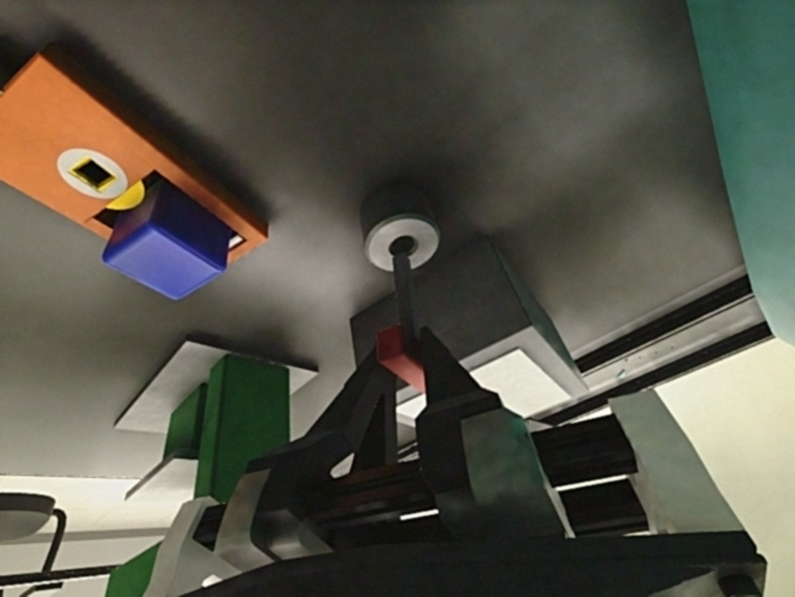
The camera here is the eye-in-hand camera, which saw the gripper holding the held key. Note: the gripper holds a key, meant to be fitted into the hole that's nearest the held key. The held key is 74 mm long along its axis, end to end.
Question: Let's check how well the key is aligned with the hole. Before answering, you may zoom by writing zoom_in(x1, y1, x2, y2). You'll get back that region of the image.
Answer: zoom_in(350, 200, 460, 310)
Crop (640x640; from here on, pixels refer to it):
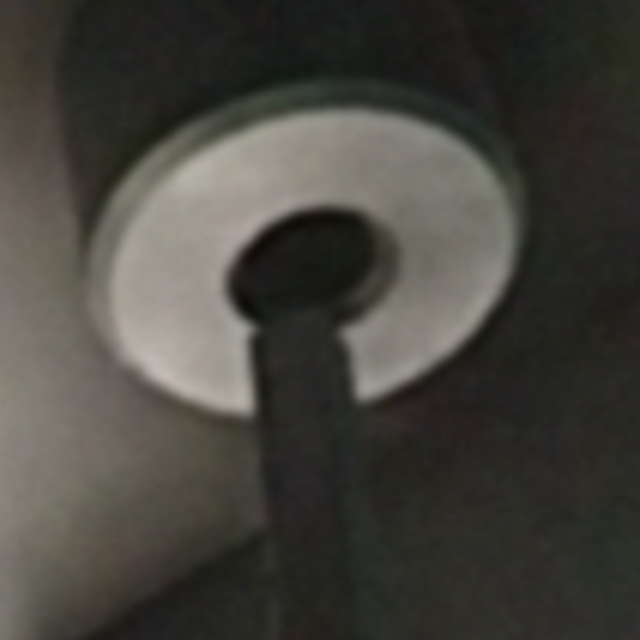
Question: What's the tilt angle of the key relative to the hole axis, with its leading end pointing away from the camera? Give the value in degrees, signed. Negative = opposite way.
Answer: -0.1
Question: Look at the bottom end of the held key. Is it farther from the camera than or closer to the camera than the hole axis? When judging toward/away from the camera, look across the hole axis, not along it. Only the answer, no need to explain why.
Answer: Farther
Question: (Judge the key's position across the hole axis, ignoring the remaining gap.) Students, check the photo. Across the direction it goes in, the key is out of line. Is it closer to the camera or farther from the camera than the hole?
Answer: Farther
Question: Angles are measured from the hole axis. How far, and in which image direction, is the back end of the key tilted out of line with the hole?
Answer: 6.2° to the left
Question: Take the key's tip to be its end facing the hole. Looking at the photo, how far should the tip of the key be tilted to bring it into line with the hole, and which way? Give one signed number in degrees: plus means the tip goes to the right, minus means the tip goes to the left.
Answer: -6.2°
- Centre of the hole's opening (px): (313, 273)
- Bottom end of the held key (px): (297, 338)
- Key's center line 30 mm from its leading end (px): (326, 582)
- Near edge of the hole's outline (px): (297, 213)
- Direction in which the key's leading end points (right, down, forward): [-0.08, -0.80, 0.60]
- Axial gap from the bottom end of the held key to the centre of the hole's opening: 4.4 mm
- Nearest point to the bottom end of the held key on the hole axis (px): (322, 304)
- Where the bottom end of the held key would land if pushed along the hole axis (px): (289, 306)
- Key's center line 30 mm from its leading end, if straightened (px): (361, 573)
